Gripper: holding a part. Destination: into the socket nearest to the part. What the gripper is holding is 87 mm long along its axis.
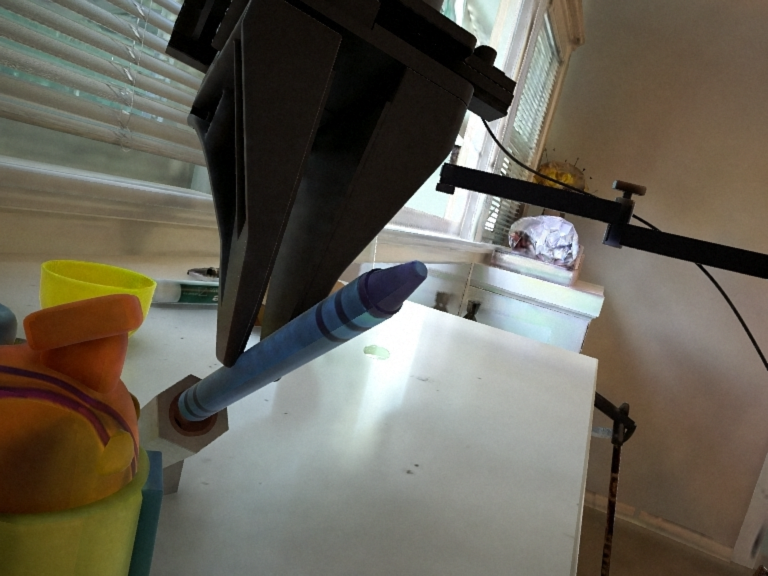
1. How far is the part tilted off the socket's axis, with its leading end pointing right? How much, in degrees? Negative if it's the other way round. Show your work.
Leading end at (194, 404)
50 mm back along its center line: (295, 344)
If it were straight, that would be at (265, 356)
The difference has a component of 30.3 px right
At about 4.92 px/mm, that's 30.3 / 4.92 = 6.2 mm
Its back end leans asin(6.2 / 50) = 7° that way, so its leading end points left
So: -7
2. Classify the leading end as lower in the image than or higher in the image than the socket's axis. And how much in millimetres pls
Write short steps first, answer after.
Leading end at (194, 404), socket at (193, 412)
Gap along the axis ≈ 3.3 mm
Pushed straight in, it lands at (191, 407)
Its miss has a component of 5.1 px up in the image
Scale that way ≈ 3.89 px/mm
Offset = 5.1 / 3.89 = 1.3 mm
So: Higher, 1.3 mm
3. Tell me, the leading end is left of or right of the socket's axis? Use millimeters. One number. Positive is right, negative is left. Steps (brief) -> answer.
Leading end at (194, 404), socket at (193, 412)
Gap along the axis ≈ 3.3 mm
Pushed straight in, it lands at (191, 407)
Its miss has a component of 3.3 px left
Scale that way ≈ 3.91 px/mm
Offset = 3.3 / 3.91 = 0.8 mm
So: -0.8
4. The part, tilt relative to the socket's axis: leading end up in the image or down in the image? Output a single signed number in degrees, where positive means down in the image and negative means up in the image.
4
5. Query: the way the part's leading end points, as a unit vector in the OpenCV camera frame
[-0.62, 0.37, 0.69]
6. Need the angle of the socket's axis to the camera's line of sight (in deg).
17 degrees
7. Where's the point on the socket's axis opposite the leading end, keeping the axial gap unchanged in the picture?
(197, 410)
